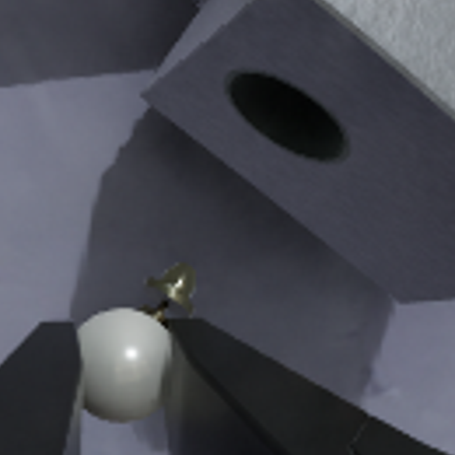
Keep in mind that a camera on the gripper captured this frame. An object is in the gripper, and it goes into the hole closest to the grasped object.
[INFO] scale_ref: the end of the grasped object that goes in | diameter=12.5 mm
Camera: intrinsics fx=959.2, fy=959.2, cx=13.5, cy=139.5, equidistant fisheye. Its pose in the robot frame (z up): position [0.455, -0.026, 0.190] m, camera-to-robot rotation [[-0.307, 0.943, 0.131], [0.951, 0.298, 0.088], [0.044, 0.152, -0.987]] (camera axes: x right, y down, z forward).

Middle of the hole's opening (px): (286, 117)
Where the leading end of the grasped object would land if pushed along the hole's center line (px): (290, 109)
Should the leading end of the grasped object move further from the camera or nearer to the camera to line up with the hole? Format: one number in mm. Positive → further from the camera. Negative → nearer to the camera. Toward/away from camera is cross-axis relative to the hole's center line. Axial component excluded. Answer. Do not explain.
2.7
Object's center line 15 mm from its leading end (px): (117, 373)
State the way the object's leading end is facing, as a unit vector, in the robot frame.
[-0.87, 0.35, -0.34]
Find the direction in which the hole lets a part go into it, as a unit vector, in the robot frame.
[-0.87, 0.35, -0.34]
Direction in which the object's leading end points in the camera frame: [0.58, -0.77, 0.26]
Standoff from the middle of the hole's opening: 23.8 mm
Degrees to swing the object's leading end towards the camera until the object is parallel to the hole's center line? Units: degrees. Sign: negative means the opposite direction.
0
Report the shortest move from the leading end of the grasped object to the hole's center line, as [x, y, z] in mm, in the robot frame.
[1.2, 0.6, -2.4]
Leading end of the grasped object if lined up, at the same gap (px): (186, 271)
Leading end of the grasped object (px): (189, 266)
